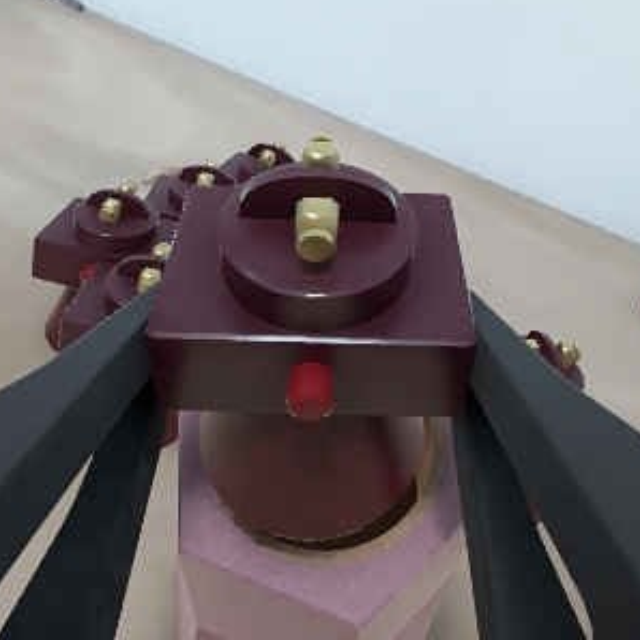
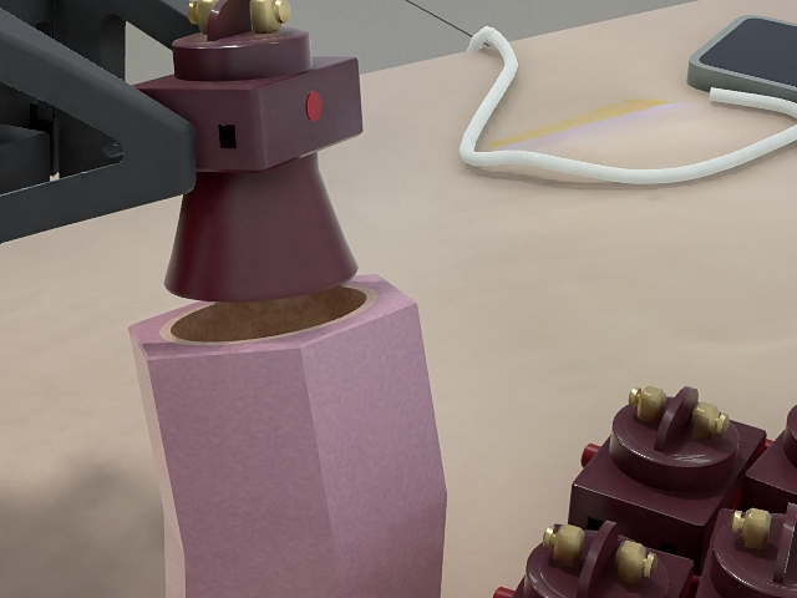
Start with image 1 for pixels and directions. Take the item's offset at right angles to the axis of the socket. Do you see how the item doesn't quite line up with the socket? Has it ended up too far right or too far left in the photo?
It's ended up too far left.
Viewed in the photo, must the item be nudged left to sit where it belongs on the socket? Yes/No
No
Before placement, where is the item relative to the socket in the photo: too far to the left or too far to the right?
It's too far to the left.
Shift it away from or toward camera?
Away
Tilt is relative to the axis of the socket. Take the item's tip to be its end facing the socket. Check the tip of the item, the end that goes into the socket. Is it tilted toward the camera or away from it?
Toward the camera
